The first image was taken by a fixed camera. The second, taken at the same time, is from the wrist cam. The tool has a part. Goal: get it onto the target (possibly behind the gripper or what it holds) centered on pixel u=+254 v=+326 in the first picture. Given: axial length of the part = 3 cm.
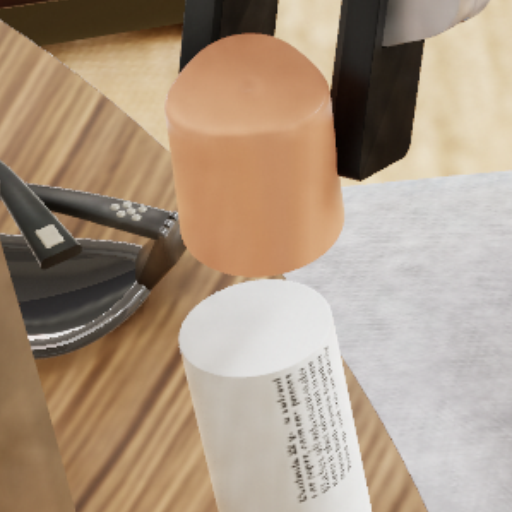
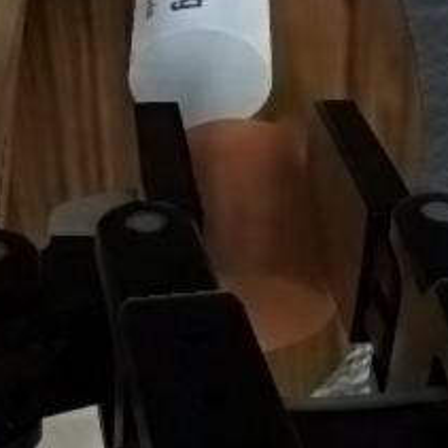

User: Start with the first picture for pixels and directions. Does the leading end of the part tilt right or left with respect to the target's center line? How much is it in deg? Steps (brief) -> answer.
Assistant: Leading end at (262, 222)
20 mm back along its center line: (251, 131)
If it were straight, that would be at (241, 125)
The difference has a component of 8.4 px right
At about 6.1 px/mm, that's 8.4 / 6.1 = 1.4 mm
Its back end leans asin(1.4 / 20) = 4° that way, so its leading end points left
Final answer: left, 4°
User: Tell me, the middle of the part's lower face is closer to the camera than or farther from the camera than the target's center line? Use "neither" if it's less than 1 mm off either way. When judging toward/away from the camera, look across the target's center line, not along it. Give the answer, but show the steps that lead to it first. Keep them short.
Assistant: The first picture: leading end at (262, 222), target at (254, 326)
The second picture: leading end at (227, 170), target at (200, 82)
Let g be the gap along the axis, d the offset away from the first picture's camera, and s the offset to the right in the first picture
s ≈ 5.1 mm
In the first picture it looks 16.8 mm out along the axis: 0.79 g + 0.61 d = 16.8
In the second picture it looks 14.9 mm out along the axis: 0.7 g - 0.61 d - 0.38 s = 14.9
Solving: g = 22.6 mm, d = -1.7 mm
Final answer: closer
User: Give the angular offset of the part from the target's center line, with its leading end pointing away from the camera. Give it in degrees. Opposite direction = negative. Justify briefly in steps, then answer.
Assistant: If it were straight, the part would be seen about 54° from end-on
It's seen about 49° from end-on
Its back end leans 54 - 49 = 5° closer to the camera, so its leading end points farther from the camera
Final answer: +5
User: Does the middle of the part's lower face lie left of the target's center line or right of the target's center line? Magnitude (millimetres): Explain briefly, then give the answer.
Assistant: Leading end at (262, 222), target at (254, 326)
Gap along the axis ≈ 22.6 mm
Pushed straight on, it lands at (285, 326)
Its miss has a component of 29.4 px right
Scale that way ≈ 5.82 px/mm
Offset = 29.4 / 5.82 = 5.1 mm
Final answer: right, 5.1 mm
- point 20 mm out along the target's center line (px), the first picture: (234, 234)
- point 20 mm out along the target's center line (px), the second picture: (197, 162)
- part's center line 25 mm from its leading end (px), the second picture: (242, 294)
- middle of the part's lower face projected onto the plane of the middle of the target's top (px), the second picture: (228, 78)
